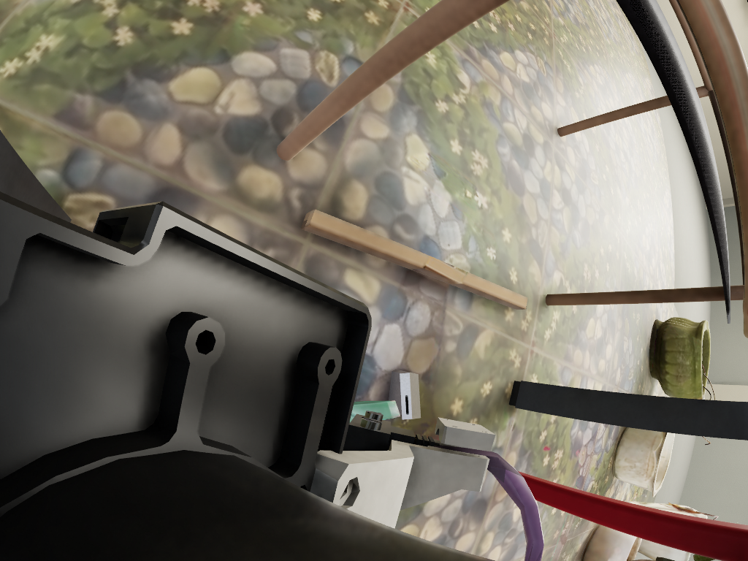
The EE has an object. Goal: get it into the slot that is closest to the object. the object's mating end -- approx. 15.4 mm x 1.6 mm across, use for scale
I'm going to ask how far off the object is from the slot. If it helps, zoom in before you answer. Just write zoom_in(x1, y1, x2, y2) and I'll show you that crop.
zoom_in(340, 350, 440, 450)
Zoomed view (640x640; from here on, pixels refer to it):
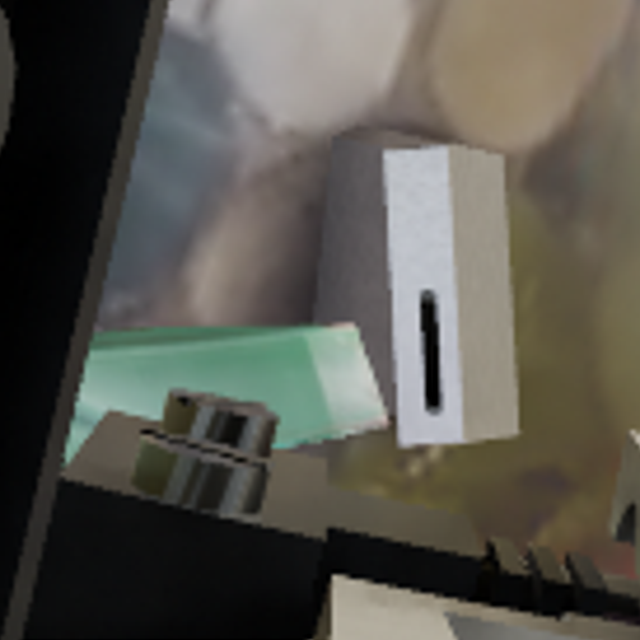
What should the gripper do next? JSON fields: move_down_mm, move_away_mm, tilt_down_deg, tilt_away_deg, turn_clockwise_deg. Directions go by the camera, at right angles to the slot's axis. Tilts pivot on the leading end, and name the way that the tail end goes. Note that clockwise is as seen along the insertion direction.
{"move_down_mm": -3.0, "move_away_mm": 0.7, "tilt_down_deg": -1, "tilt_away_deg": -4, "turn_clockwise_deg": 16}
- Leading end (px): (368,376)
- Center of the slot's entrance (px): (431,352)
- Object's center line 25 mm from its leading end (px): (289,382)
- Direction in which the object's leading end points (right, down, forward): [0.45, 0.27, 0.85]
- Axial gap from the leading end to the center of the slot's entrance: 30 mm
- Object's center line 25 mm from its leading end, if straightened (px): (302,379)
